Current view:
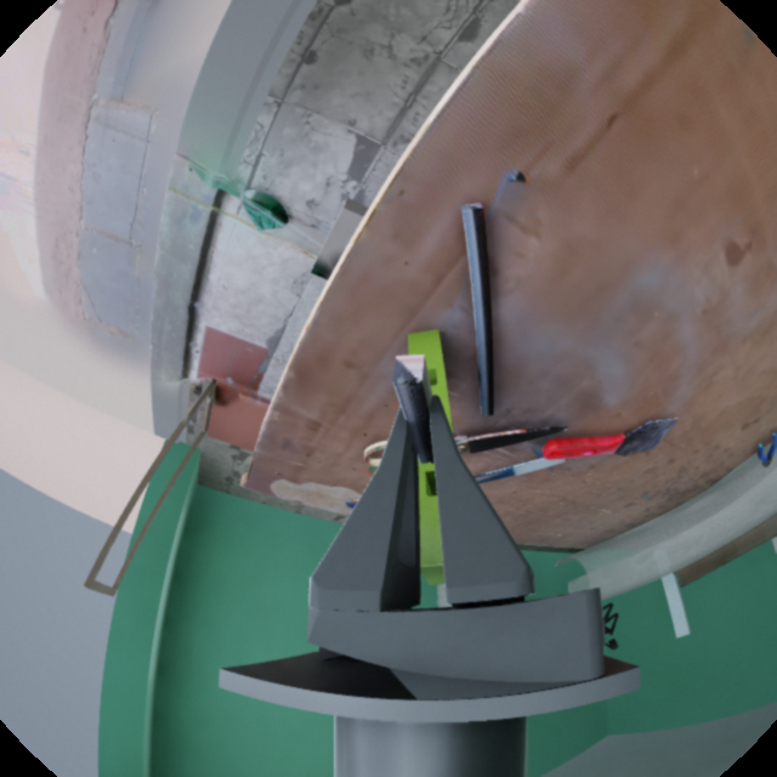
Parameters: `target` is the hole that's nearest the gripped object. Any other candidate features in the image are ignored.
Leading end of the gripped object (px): (430, 451)
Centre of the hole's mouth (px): (436, 482)
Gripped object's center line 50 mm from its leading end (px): (412, 379)
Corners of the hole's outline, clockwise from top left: (425, 471), (446, 469), (448, 494), (426, 496)
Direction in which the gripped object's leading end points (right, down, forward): [0.21, 0.62, 0.76]
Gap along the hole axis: 31.8 mm
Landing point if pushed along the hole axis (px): (437, 482)
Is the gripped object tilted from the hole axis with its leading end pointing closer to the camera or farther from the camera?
Farther
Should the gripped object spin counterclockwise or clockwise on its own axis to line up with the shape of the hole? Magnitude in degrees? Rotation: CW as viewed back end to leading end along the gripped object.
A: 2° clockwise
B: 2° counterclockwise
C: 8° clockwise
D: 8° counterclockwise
D
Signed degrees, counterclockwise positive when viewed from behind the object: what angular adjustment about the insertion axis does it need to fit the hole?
+8
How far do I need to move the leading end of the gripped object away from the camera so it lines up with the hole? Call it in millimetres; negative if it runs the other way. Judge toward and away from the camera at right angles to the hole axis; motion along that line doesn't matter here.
0.1
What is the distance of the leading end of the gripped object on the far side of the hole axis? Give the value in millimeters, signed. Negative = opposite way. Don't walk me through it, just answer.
-0.1
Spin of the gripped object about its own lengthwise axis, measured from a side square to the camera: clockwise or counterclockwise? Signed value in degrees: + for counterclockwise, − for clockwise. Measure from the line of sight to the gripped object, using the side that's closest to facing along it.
-16
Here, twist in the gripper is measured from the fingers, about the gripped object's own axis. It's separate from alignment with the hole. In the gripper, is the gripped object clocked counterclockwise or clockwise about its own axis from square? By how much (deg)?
Clockwise, 7°
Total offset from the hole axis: 0.6 mm
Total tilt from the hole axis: 2°
